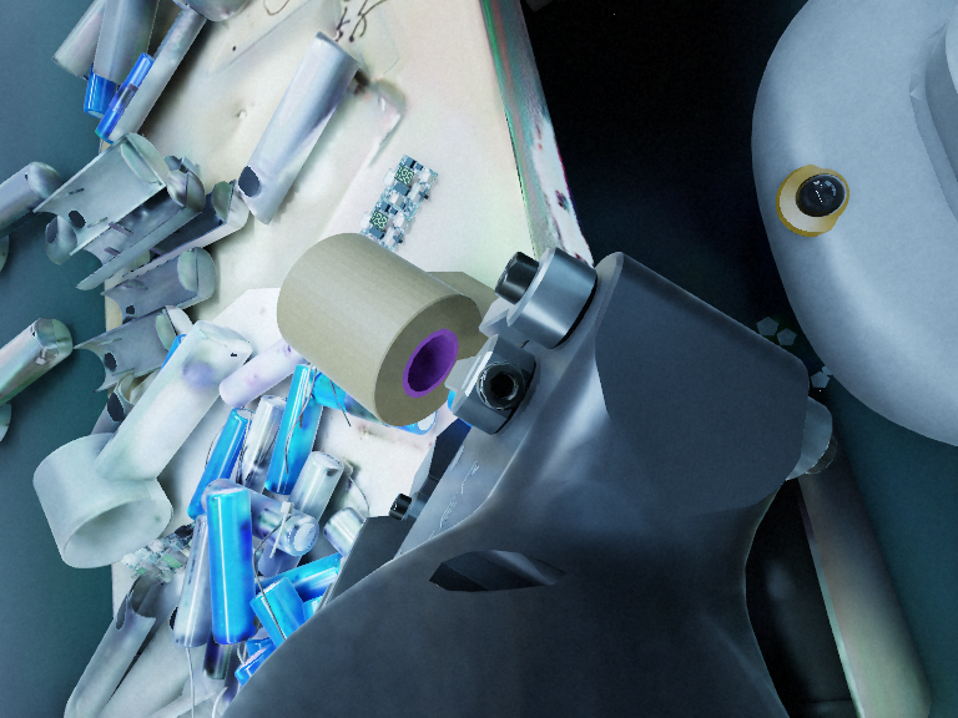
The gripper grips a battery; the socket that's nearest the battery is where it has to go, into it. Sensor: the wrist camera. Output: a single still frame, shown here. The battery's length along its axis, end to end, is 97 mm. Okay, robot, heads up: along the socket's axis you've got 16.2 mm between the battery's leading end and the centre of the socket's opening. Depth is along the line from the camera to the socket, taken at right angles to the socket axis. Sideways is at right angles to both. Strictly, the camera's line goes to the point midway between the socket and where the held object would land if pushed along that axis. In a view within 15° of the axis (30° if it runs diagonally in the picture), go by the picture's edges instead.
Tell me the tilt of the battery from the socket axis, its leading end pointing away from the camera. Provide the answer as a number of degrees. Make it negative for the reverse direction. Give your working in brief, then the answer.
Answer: If it were straight, the battery would be seen about 62° from end-on
It's seen about 66° from end-on
Its rear end leans 66 - 62 = 4° farther from the camera, so its leading end points closer to the camera
Answer: -4
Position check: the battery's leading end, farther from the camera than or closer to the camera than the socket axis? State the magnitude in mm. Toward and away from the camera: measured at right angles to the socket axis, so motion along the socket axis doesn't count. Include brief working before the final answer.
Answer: Leading end at (465, 385), socket at (432, 363)
Gap along the axis ≈ 16.2 mm
Pushed straight in, it lands at (429, 360)
Its miss has a component of 4.5 px closer to the camera
Scale that way ≈ 1.66 px/mm
Offset = 4.5 / 1.66 = 2.7 mm
Answer: closer, 2.7 mm
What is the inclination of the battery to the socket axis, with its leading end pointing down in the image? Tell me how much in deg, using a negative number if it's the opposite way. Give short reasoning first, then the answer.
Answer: Leading end at (465, 385)
50 mm back along its center line: (600, 485)
If it were straight, that would be at (601, 480)
The difference has a component of 5.0 px down in the image
At about 3.72 px/mm, that's 5.0 / 3.72 = 1.3 mm
Its rear end leans asin(1.3 / 50) = 1° that way, so its leading end points up in the image
Answer: -1
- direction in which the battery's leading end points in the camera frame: [-0.74, -0.53, 0.42]
